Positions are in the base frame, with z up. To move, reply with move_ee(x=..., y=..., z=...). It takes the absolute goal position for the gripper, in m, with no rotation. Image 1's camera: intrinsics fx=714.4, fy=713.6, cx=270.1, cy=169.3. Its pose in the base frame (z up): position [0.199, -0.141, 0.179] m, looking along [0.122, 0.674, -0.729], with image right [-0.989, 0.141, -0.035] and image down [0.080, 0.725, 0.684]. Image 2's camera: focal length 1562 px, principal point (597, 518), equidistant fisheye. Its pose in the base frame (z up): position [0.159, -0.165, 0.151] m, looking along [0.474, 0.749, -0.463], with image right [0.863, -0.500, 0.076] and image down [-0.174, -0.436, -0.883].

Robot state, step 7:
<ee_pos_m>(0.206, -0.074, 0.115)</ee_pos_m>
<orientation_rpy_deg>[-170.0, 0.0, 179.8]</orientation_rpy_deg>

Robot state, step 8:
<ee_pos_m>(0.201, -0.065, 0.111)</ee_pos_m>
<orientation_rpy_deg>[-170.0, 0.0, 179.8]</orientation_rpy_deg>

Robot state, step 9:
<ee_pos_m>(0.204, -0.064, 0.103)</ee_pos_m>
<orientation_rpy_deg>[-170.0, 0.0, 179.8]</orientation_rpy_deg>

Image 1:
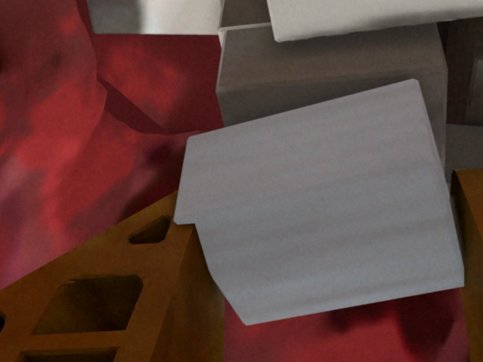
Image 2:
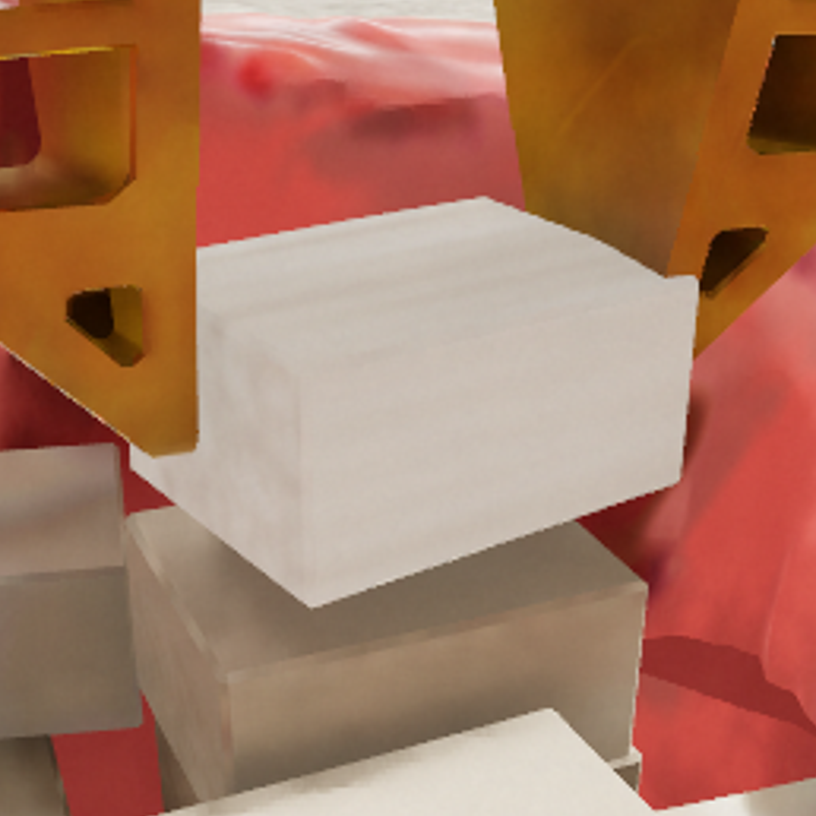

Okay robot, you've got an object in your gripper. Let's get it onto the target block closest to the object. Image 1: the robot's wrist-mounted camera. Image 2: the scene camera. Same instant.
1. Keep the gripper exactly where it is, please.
move_ee(x=0.204, y=-0.064, z=0.103)
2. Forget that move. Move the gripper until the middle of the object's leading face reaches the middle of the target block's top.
move_ee(x=0.202, y=-0.064, z=0.097)
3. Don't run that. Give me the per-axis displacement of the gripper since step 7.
(-0.002, 0.010, -0.012)
